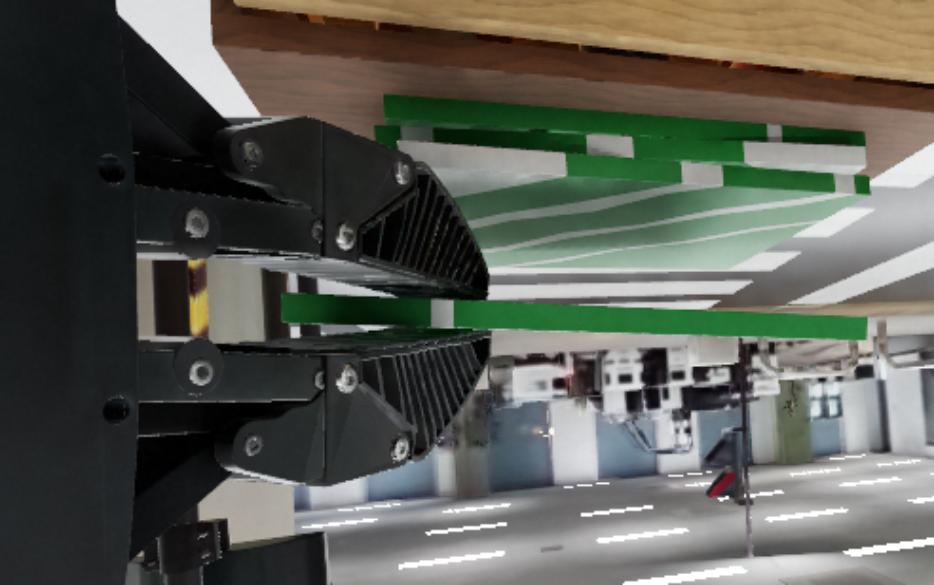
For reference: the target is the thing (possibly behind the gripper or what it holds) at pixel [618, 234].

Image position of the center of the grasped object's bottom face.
(587, 309)
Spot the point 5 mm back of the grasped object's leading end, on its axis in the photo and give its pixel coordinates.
(587, 324)
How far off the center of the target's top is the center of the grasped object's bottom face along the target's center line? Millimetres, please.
32 mm
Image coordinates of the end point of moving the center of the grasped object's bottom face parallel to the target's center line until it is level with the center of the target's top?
(581, 218)
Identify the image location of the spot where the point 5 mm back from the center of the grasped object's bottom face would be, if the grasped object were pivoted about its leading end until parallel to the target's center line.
(588, 324)
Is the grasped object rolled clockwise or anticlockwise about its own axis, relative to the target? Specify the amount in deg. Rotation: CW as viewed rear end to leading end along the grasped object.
Anticlockwise, 8 degrees
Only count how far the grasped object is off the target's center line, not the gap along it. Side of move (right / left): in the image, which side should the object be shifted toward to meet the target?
Right
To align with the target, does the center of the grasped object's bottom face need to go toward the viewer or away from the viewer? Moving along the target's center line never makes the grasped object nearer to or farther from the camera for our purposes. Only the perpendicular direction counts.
Away
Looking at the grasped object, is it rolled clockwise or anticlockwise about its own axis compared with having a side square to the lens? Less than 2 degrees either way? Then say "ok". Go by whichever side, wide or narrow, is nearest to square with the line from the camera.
Clockwise
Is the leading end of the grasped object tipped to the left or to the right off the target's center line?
Right
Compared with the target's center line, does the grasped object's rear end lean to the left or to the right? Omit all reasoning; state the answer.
Left
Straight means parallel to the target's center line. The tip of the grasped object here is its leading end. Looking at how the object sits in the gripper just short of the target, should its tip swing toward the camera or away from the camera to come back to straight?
Its tip should swing 7° away from the camera.
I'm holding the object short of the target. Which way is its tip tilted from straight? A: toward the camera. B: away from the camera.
A
